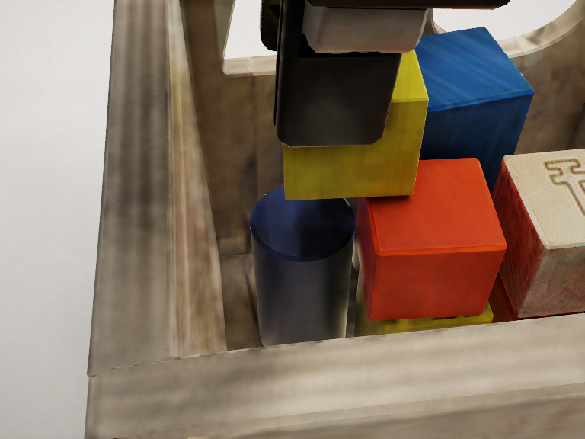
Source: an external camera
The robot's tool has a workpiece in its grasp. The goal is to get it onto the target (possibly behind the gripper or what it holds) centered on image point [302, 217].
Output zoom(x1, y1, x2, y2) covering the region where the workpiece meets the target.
zoom(150, 30, 450, 330)
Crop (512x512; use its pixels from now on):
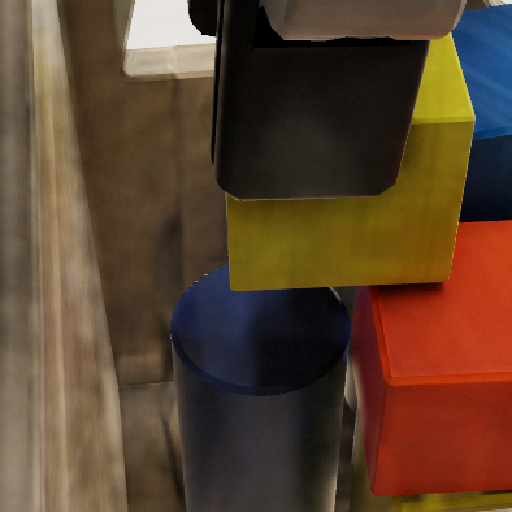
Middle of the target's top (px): [260, 320]
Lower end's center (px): [330, 215]
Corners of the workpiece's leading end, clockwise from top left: [224, 153], [418, 145], [449, 284], [230, 294]
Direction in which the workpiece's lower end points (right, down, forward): [0.03, 0.68, 0.74]
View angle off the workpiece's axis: 48°
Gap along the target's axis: 26.7 mm
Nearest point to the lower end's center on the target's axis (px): [260, 197]
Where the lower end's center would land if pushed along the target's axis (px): [322, 337]

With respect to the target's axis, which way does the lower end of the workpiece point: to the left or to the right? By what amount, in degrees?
1° right

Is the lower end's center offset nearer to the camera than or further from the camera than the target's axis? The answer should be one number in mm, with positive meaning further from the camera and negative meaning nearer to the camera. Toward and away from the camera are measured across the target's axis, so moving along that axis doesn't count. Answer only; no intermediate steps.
-3.2

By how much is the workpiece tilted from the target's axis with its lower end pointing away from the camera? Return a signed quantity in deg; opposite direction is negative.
-2

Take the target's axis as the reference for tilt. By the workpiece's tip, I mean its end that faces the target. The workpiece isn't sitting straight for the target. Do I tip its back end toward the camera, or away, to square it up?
Toward

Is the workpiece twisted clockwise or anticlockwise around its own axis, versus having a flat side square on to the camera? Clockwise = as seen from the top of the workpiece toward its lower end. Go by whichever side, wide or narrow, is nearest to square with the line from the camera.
Anticlockwise
